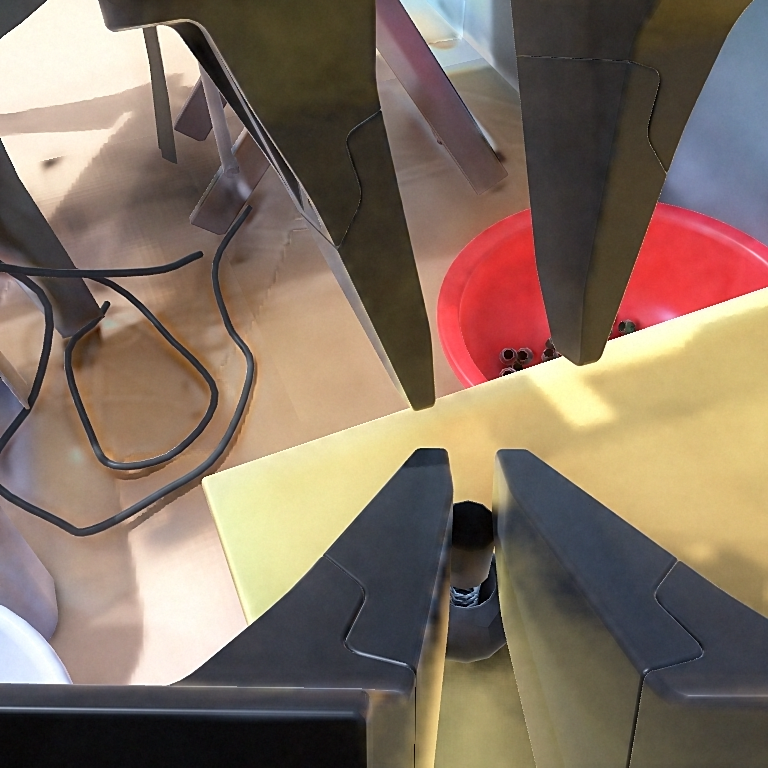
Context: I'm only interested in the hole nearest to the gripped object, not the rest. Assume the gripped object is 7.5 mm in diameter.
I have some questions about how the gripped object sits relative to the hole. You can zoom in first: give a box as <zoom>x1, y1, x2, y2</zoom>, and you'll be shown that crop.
<zoom>360, 450, 540, 630</zoom>
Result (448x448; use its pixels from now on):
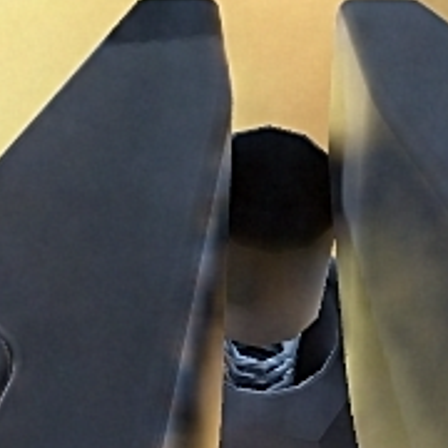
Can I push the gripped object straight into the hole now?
Not yet. Swing the gripped object's top 4.0° away from the viewer, pivoting on its leading end. Then guide it straight in.
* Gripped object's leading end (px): (257, 288)
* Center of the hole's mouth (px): (261, 319)
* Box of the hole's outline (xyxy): [185, 251, 337, 390]
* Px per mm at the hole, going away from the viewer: 15.0
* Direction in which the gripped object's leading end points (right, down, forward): [0.01, 0.61, 0.79]
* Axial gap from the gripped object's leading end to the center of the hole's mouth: 4.2 mm
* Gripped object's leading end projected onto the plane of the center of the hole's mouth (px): (254, 323)
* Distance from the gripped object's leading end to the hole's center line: 0.6 mm
